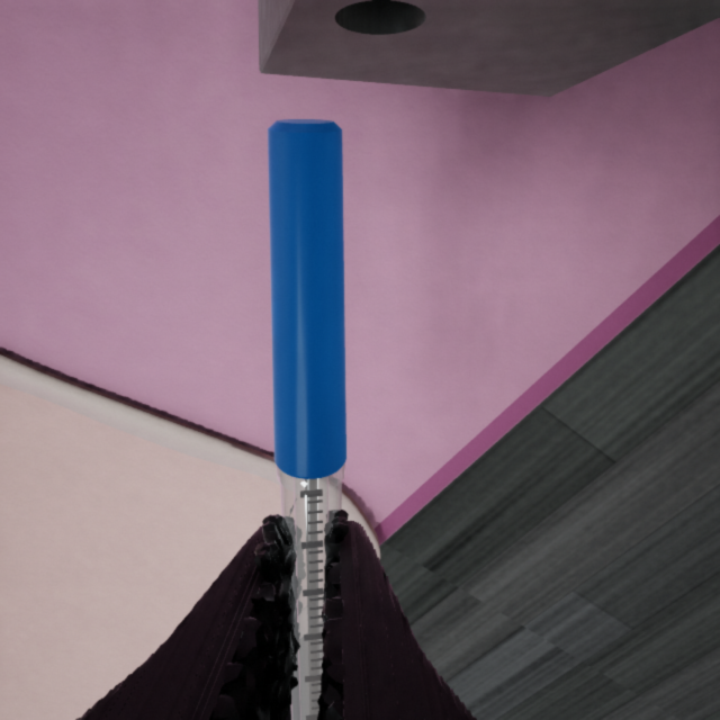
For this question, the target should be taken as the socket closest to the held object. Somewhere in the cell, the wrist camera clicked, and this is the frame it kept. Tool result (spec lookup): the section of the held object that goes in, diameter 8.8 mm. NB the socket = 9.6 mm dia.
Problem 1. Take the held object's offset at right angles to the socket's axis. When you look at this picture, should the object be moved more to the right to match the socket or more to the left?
right
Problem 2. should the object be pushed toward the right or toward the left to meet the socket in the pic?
toward the right
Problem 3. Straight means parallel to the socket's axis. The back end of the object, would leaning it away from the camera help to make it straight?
No
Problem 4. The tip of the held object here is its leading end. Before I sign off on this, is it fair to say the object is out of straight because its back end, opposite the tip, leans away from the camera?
Yes
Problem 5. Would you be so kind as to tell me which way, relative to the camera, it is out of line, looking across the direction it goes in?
Toward the camera
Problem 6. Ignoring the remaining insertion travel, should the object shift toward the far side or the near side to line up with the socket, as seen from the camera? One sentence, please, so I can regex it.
It should shift toward the far side.
